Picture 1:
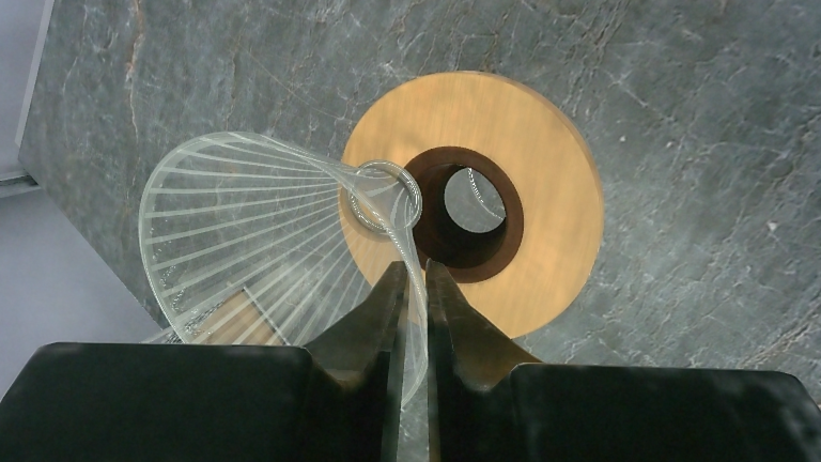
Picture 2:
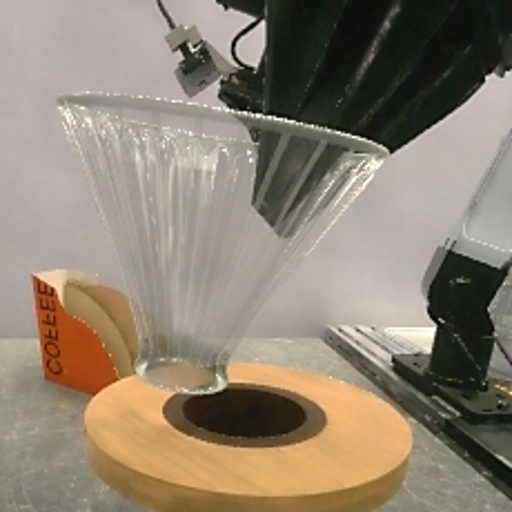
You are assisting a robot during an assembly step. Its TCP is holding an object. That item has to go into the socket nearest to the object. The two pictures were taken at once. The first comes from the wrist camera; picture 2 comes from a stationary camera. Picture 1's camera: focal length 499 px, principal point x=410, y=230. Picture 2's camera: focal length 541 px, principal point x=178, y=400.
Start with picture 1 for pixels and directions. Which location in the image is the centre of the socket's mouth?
x=452, y=217
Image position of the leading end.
x=385, y=197
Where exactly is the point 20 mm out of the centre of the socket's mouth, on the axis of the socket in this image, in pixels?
x=433, y=232
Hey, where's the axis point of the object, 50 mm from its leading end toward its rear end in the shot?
x=323, y=252
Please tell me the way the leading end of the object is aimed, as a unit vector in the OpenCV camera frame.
[0.37, -0.42, 0.83]
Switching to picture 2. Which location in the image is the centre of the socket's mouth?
x=243, y=410
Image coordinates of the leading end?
x=181, y=376
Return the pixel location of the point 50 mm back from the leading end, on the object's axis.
x=205, y=230
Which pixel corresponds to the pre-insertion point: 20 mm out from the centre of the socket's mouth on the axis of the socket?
x=246, y=360
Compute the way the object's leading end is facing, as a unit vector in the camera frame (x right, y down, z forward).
[-0.15, 0.91, 0.39]
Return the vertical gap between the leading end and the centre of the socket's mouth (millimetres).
16.7 mm
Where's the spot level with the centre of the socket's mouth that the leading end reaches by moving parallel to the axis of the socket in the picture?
x=180, y=419
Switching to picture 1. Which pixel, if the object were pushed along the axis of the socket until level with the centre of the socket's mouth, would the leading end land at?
x=403, y=188
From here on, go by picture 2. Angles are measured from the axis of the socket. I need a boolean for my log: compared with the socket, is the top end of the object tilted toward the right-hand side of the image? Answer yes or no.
yes
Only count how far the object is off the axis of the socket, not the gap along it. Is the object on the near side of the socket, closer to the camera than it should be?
Yes
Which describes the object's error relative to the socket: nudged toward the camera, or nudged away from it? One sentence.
It's nudged toward the camera.
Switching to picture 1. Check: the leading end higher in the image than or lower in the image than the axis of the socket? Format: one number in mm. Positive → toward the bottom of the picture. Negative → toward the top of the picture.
-10.3
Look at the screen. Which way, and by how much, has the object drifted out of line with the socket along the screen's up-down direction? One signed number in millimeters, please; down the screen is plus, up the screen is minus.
-10.3 mm
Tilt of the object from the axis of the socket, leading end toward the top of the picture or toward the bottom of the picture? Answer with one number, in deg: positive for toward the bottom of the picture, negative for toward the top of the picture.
-6
